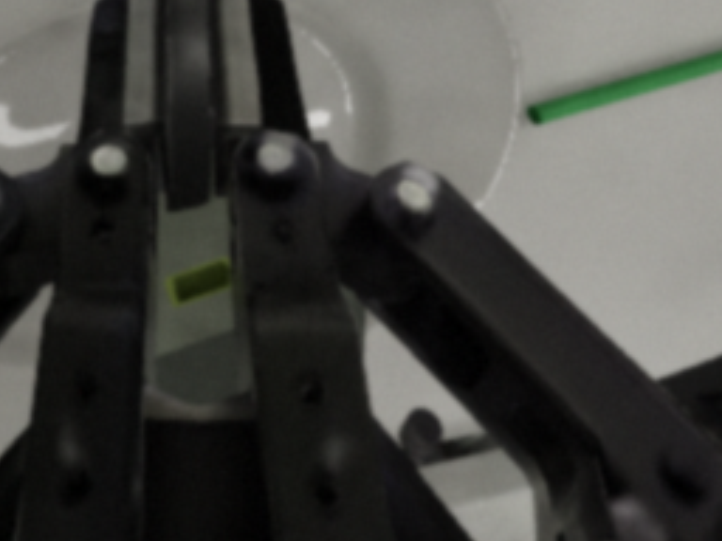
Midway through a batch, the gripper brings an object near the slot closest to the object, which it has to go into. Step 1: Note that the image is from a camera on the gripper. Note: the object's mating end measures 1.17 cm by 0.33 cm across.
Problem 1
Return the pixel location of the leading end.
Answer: (186, 203)

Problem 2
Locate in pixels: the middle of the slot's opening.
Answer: (202, 281)

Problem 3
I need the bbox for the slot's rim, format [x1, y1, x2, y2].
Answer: [170, 260, 234, 303]

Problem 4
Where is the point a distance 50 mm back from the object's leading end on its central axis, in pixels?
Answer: (186, 57)

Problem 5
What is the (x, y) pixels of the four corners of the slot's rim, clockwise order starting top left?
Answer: (170, 279), (224, 260), (234, 283), (178, 303)

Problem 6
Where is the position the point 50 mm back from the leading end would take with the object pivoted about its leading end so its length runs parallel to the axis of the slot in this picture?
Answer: (158, 55)

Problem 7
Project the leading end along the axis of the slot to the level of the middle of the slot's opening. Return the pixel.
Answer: (201, 281)

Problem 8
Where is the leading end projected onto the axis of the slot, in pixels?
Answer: (187, 203)

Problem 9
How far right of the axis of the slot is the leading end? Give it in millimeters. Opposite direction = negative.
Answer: -0.1

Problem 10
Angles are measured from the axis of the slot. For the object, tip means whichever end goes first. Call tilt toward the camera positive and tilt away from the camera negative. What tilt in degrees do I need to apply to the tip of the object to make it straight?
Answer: +2°

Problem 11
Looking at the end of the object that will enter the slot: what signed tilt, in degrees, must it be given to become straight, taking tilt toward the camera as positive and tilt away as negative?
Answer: 2°

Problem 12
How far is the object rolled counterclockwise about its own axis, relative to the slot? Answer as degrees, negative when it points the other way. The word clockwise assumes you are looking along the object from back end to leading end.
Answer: -2

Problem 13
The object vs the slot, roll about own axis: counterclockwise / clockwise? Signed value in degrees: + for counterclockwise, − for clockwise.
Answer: -2

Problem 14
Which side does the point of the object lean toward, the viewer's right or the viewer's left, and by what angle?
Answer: The viewer's left, 7°
